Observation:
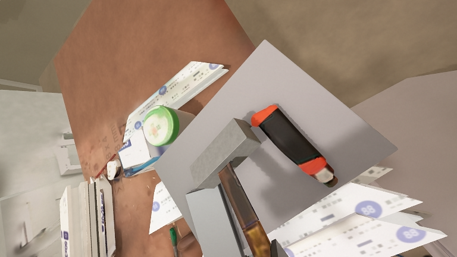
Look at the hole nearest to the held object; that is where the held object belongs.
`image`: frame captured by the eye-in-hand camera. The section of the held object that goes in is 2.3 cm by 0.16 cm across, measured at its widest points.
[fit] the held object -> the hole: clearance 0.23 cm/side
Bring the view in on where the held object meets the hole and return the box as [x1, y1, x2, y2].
[170, 130, 290, 250]
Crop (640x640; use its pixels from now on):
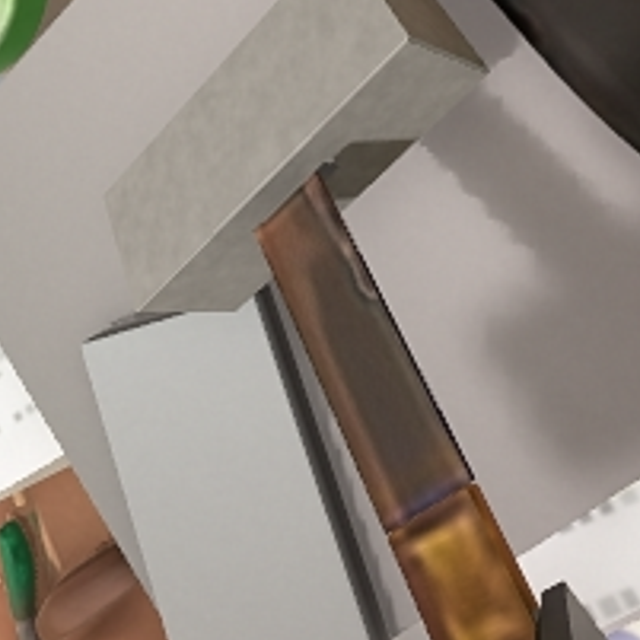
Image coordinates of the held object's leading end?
(285, 201)
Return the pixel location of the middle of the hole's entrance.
(295, 199)
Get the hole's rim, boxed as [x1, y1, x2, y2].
[251, 161, 340, 235]
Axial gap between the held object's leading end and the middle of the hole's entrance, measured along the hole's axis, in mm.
6.9 mm
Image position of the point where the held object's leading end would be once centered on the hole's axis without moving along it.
(306, 224)
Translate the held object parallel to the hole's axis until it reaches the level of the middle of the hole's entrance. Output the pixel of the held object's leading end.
(274, 176)
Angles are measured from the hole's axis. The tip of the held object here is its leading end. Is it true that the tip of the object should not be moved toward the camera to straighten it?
Yes
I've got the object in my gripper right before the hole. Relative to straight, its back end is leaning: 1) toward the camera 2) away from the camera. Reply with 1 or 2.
2
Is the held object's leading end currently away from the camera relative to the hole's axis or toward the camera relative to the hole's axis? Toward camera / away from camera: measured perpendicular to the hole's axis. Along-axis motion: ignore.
Toward
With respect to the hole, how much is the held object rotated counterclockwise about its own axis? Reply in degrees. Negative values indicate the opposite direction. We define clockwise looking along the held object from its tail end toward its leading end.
5
